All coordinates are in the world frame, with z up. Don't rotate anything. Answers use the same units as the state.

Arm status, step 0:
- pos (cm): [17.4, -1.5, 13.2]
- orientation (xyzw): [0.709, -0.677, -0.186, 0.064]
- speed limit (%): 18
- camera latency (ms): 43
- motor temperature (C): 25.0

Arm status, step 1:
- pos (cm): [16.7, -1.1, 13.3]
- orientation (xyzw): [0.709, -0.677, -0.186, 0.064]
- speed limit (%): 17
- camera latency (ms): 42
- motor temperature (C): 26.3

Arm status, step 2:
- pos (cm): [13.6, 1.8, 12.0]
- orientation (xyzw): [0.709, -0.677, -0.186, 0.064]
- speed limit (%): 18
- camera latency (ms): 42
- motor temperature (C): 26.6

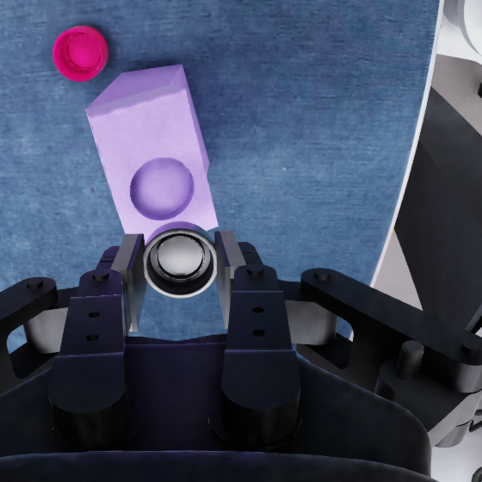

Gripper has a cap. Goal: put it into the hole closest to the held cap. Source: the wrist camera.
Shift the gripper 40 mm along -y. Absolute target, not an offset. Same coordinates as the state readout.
[13.6, -2.2, 12.0]
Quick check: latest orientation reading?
[0.709, -0.677, -0.186, 0.064]
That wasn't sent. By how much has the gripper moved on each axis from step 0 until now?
[-3.8, 3.3, -1.2]
